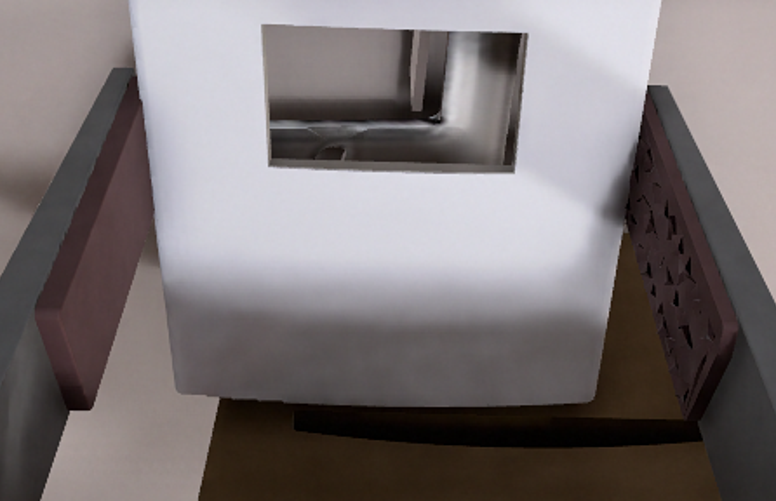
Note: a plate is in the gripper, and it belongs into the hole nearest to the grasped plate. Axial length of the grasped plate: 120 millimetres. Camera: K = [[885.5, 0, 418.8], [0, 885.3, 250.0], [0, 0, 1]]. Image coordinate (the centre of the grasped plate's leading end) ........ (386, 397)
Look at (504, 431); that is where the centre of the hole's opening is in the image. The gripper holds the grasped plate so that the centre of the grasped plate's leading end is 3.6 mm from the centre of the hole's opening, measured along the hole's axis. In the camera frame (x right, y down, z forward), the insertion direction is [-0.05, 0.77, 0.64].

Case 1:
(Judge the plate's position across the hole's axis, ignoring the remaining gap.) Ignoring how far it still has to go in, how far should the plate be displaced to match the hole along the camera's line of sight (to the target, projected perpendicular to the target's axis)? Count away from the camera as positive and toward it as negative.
-1.9 mm
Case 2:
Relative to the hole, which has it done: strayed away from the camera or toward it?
away
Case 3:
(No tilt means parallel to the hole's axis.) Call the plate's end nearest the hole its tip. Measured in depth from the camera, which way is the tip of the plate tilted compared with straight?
Toward the camera
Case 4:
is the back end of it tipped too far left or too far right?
left
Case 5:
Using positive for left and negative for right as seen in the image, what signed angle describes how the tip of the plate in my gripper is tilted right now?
-2°
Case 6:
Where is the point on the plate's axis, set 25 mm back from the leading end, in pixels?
(389, 285)
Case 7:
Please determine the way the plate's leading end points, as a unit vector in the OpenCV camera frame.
[-0.04, 0.87, 0.48]
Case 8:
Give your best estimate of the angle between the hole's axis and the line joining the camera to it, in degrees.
40
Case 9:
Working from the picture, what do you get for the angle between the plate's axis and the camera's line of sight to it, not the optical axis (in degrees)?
52
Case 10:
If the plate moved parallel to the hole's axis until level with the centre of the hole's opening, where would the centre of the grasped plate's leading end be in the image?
(385, 410)
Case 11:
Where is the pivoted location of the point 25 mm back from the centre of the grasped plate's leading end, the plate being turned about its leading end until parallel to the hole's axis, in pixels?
(389, 301)
